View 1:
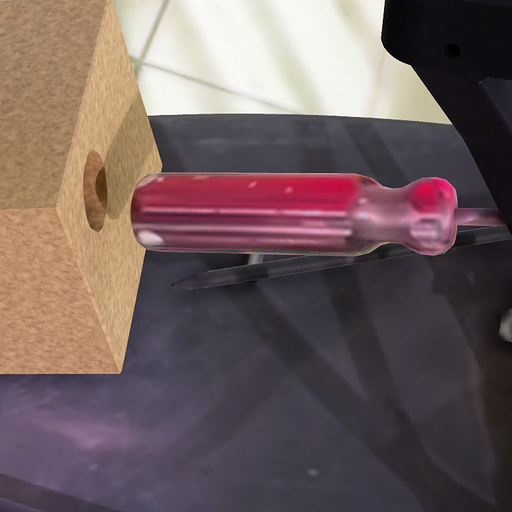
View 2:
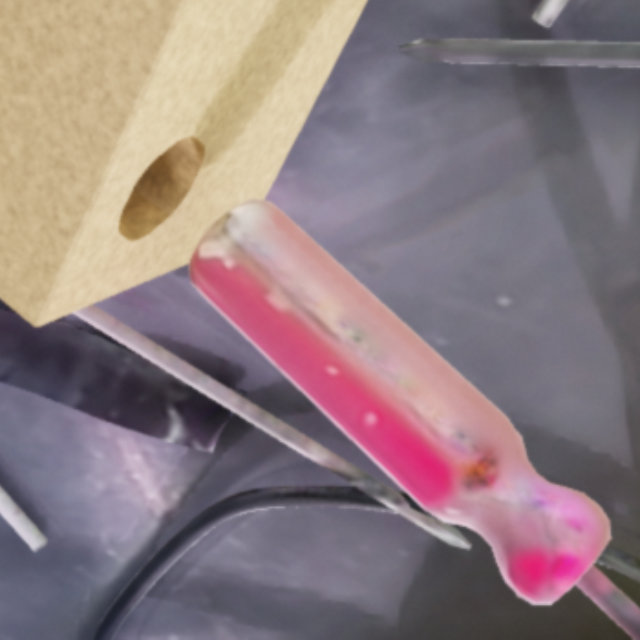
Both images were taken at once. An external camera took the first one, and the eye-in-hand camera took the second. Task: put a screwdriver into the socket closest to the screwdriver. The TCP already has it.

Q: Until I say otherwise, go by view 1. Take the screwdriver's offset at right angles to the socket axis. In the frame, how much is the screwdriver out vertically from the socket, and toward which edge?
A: 4.7 mm, toward the bottom edge
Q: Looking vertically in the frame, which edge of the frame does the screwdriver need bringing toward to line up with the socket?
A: The top edge
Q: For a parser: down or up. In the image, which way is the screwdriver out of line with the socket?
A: down
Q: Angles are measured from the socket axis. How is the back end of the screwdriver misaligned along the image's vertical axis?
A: Tilted down
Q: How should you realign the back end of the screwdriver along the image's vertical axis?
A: Tilt it up
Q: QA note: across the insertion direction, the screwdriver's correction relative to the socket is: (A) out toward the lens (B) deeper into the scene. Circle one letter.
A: A
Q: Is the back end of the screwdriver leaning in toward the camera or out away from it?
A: toward
